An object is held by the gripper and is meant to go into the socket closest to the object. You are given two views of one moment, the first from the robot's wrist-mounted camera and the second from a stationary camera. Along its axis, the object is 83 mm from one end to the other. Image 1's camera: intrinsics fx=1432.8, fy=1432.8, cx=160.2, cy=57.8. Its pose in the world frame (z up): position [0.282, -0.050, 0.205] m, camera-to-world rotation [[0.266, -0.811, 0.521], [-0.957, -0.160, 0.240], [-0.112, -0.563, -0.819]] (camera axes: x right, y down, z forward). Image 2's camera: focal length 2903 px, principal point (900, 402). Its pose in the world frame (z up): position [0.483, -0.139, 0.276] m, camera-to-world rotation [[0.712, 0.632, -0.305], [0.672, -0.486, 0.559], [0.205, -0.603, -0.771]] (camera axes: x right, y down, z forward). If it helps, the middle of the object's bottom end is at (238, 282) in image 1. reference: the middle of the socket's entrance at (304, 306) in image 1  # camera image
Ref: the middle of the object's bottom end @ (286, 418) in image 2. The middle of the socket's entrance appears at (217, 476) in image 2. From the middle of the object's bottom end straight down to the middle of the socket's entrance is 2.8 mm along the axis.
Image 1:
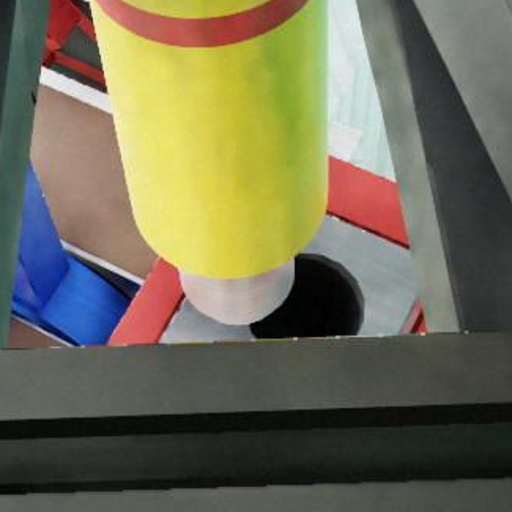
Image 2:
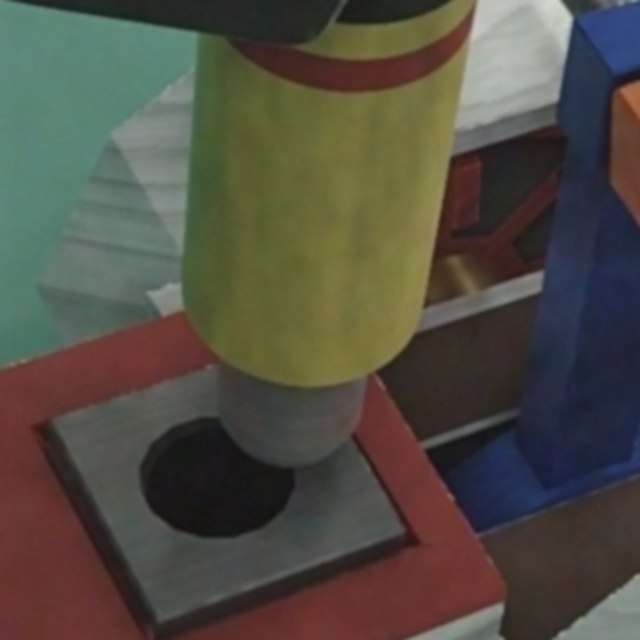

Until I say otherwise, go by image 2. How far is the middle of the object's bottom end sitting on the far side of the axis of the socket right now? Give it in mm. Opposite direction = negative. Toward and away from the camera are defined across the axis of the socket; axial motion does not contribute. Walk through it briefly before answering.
Image 2: bottom at (286, 418), socket at (217, 476)
Image 1: bottom at (238, 282), socket at (304, 306)
Let g be the gap along the axis, d the offset away from image 2's camera, and s the offset to the right in image 2
s ≈ 6.2 mm
In image 2 it looks 5.9 mm out along the axis: 0.58 g + 0.81 d - 0.02 s = 5.9
In image 1 it looks 3.3 mm out along the axis: 0.42 g - 0.49 d + 0.77 s = 3.3
Solving: g = 2.8 mm, d = 5.4 mm
=> 5.4

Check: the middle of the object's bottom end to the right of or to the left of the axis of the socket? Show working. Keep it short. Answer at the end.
Bottom at (286, 418), socket at (217, 476)
Gap along the axis ≈ 2.8 mm
Pushed straight in, it lands at (285, 435)
Its miss has a component of 65.3 px right
Scale that way ≈ 10.45 px/mm
Offset = 65.3 / 10.45 = 6.2 mm
=> right

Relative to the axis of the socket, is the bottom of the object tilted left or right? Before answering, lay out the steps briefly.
Bottom at (286, 418)
50 mm back along its center line: (328, 85)
If it were straight, that would be at (311, 65)
The difference has a component of 17.7 px right
At about 12.07 px/mm, that's 17.7 / 12.07 = 1.5 mm
Its upper end leans asin(1.5 / 50) = 2° that way, so its bottom points left
=> left

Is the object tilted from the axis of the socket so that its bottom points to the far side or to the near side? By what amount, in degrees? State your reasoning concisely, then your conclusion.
Bottom at (286, 418)
50 mm back along its center line: (328, 85)
If it were straight, that would be at (311, 65)
The difference has a component of 18.5 px to the near side
At about 8.62 px/mm, that's 18.5 / 8.62 = 2.1 mm
Its upper end leans asin(2.1 / 50) = 2° that way, so its bottom points to the far side
=> far side, 2 degrees
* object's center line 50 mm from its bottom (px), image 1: (213, 33)
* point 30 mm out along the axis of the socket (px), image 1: (296, 187)
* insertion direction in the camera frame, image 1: [0.11, 0.56, 0.82]
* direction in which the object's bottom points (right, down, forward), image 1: [0.09, 0.60, 0.79]
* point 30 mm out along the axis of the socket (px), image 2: (225, 280)
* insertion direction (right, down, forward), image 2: [-0.21, 0.60, 0.77]
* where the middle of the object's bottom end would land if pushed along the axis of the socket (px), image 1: (239, 292)
